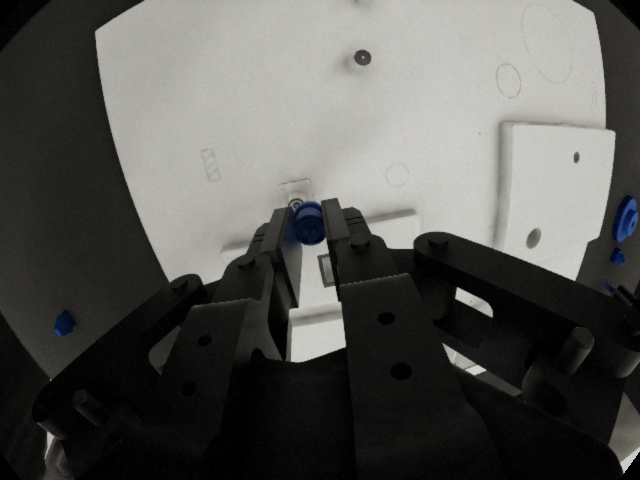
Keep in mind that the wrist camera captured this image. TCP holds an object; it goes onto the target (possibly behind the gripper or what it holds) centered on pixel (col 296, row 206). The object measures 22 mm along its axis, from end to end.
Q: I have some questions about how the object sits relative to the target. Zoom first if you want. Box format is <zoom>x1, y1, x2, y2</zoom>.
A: <zoom>270, 160, 370, 260</zoom>
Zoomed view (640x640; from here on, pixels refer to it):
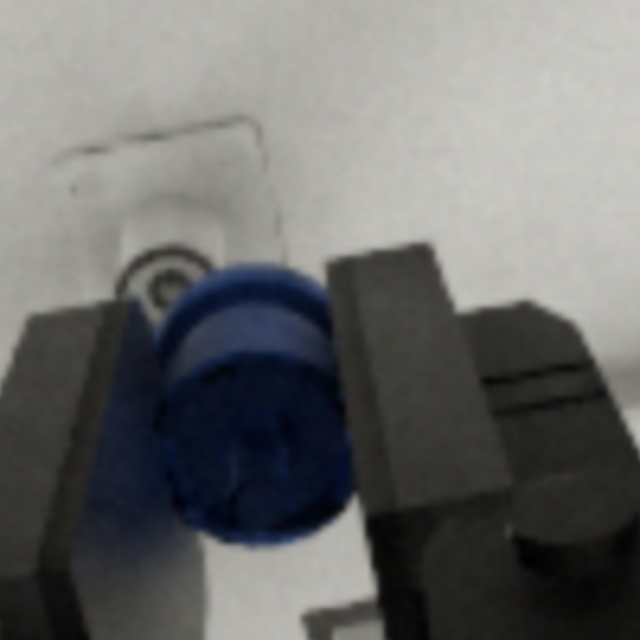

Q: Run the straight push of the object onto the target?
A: Not yet. Move the object 6.1 mm to the left. Then slide it straight on.
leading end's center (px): [256, 359]
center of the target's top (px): [170, 300]
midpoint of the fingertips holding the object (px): [262, 464]
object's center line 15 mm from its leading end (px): [256, 453]
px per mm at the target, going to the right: 13.3
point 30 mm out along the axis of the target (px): [161, 469]
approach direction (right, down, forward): [-0.06, -0.45, 0.89]
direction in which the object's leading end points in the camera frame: [-0.03, -0.46, 0.89]
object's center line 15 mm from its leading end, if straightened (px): [263, 450]
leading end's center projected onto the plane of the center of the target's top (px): [251, 300]
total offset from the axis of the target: 6.1 mm
